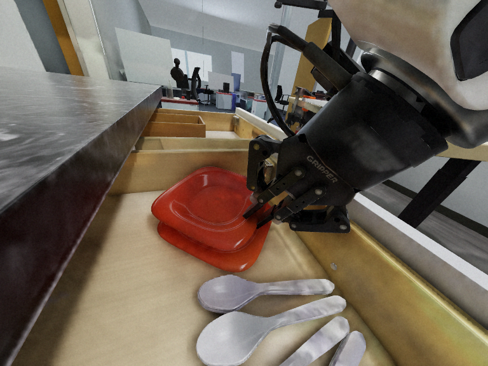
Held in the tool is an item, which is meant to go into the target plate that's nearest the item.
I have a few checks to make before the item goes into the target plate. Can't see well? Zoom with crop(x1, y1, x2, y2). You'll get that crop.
crop(110, 130, 290, 310)
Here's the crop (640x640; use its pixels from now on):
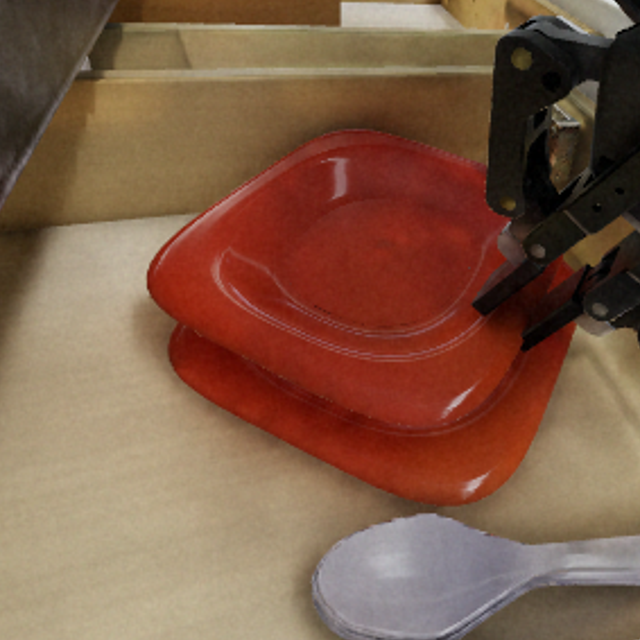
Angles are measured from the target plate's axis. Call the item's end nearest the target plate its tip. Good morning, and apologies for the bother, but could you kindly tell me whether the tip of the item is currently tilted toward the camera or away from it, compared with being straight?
Away
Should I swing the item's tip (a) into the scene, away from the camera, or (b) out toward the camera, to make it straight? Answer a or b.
b
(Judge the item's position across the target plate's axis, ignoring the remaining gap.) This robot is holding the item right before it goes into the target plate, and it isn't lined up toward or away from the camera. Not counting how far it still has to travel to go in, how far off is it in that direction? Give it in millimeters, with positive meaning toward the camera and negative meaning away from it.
-5.2 mm
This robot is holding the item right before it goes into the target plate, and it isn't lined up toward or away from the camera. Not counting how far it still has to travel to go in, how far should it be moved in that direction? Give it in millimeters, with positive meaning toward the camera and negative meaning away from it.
+5.2 mm
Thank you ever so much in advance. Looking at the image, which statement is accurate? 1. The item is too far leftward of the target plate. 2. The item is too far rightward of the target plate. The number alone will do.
1
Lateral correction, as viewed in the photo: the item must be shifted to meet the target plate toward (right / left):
Right
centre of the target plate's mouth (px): (399, 297)
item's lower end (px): (382, 256)
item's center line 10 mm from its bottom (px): (382, 239)
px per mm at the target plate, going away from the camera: 1.5
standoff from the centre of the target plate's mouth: 20.3 mm
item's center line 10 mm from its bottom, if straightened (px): (382, 238)
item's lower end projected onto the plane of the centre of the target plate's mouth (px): (380, 289)
